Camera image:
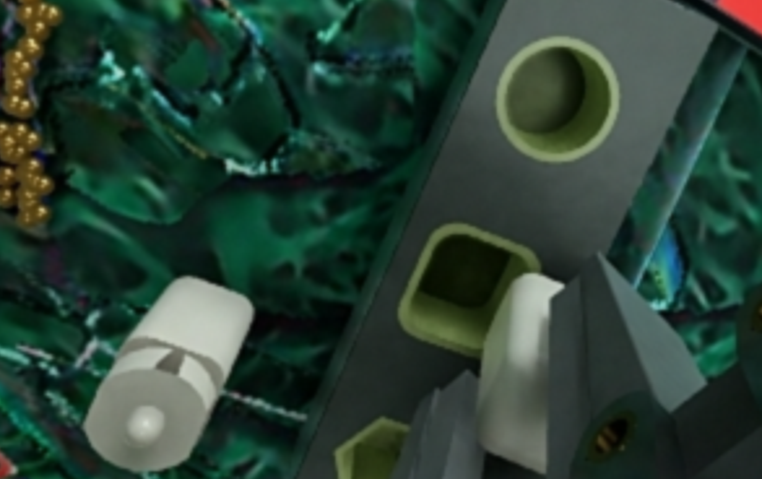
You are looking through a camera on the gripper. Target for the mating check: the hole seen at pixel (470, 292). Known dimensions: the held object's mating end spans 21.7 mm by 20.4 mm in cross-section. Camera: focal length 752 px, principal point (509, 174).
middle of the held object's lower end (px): (541, 328)
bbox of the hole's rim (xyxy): [409, 233, 529, 349]
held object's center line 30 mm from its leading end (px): (546, 407)
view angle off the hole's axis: 23°
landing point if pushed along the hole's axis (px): (539, 322)
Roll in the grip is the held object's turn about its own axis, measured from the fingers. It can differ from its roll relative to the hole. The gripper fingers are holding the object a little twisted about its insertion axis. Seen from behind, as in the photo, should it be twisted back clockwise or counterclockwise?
Clockwise
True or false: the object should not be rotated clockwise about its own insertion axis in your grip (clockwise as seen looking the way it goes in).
False
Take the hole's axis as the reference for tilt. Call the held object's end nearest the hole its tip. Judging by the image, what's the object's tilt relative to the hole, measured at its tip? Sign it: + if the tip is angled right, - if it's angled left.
9°
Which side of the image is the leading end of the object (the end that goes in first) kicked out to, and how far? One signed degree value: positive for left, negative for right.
-9°
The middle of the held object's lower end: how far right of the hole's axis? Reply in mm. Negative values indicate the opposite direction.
12
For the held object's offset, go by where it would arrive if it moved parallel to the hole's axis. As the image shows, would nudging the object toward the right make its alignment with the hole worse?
Yes
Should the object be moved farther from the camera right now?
No
